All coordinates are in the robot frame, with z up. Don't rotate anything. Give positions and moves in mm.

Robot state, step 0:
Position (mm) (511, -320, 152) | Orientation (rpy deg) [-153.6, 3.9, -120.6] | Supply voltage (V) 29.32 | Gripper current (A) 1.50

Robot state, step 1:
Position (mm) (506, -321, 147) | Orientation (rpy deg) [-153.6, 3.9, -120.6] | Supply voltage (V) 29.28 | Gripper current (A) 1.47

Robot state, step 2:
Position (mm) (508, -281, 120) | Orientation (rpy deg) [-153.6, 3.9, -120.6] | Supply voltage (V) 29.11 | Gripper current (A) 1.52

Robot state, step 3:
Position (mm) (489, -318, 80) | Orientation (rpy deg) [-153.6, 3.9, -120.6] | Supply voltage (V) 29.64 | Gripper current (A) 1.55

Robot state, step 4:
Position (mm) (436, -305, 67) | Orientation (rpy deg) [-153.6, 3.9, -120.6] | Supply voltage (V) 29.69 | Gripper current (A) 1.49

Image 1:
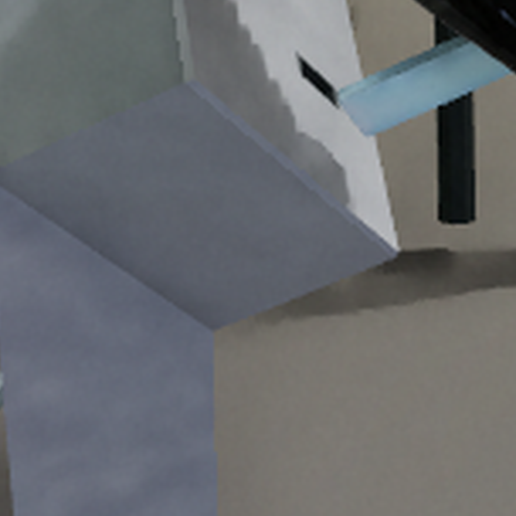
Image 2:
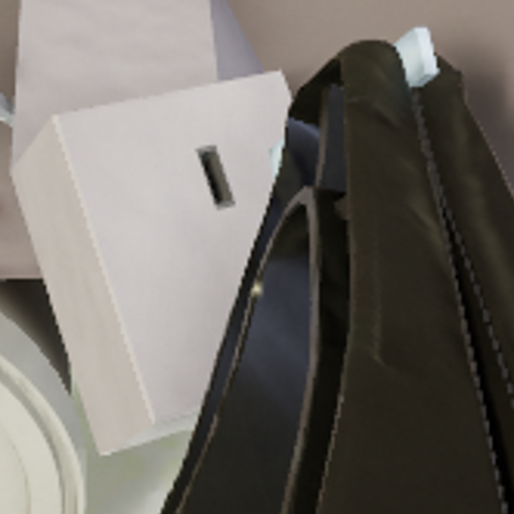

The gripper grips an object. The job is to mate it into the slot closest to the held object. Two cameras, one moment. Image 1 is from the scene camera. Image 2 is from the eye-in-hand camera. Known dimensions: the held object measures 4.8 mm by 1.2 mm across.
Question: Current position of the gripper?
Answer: (436, -305, 67)

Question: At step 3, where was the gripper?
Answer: (489, -318, 80)

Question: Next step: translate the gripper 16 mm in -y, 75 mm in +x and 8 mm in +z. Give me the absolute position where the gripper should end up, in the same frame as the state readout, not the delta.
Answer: (511, -321, 75)
